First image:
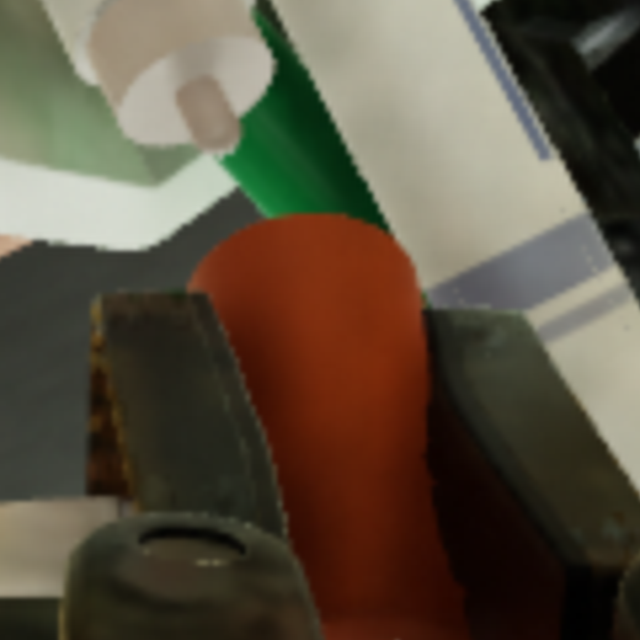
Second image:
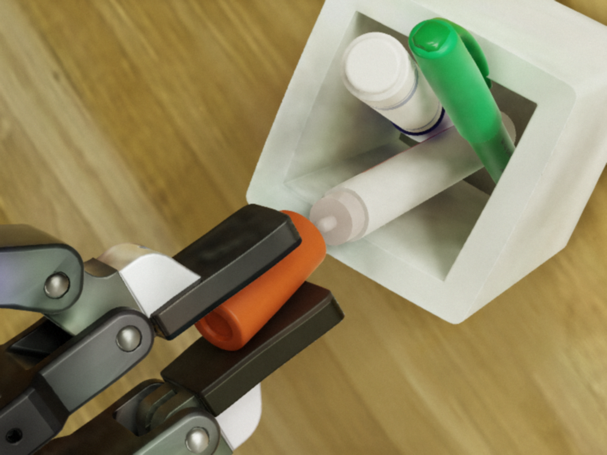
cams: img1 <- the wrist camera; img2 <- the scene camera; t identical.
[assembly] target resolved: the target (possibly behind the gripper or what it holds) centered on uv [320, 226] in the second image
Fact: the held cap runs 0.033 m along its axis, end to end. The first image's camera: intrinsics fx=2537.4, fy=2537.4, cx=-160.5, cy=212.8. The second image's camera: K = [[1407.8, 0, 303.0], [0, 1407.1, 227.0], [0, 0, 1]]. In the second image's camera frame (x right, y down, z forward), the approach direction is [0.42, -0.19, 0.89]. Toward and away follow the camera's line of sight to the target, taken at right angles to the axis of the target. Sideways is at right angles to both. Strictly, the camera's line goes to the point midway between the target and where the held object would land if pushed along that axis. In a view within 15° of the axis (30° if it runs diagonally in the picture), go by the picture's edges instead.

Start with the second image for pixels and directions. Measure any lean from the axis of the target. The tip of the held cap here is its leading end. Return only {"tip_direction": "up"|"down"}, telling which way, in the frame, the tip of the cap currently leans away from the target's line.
{"tip_direction": "up"}
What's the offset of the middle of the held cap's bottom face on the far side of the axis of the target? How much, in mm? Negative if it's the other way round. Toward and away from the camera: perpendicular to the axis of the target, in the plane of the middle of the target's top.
+0.2
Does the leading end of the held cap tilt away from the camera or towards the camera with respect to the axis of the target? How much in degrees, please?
Towards, 23°
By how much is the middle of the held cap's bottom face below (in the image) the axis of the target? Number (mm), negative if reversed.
0.0
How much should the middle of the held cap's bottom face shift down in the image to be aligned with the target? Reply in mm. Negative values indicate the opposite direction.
0.0
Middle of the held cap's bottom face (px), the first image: (300, 294)
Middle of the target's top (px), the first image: (225, 149)
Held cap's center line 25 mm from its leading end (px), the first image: (348, 581)
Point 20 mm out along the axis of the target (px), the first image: (350, 392)
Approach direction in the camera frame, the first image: [-0.35, -0.83, 0.44]
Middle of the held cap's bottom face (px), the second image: (297, 237)
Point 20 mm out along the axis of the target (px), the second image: (284, 243)
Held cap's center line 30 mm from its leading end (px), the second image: (223, 317)
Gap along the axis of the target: 12.3 mm
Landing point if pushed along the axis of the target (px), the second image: (319, 227)
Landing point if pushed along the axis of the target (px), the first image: (225, 148)
